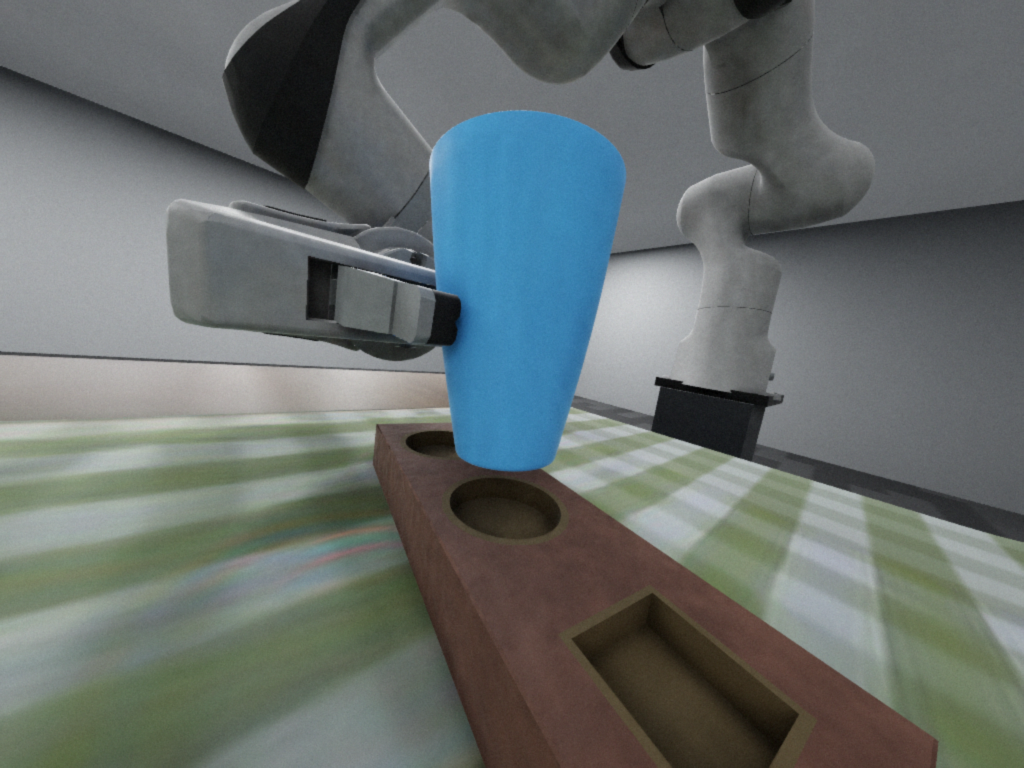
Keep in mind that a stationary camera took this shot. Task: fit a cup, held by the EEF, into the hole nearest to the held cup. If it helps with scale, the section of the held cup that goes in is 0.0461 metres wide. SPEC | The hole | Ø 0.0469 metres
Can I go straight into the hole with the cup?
No. Swing the cup's tail end 4 degrees to the right and 3 degrees nearer to the camera, pivoting on its lower end. Move the cup 3.2 mm to the right and 5.0 mm nearer to the camera. Then guide it straight in.
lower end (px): (505, 454)
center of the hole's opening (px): (505, 503)
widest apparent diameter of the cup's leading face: 99 px
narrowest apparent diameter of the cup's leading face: 32 px
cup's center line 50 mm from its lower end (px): (514, 338)
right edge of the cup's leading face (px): (554, 458)
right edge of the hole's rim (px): (560, 511)
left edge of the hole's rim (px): (451, 494)
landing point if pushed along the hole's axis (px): (499, 496)
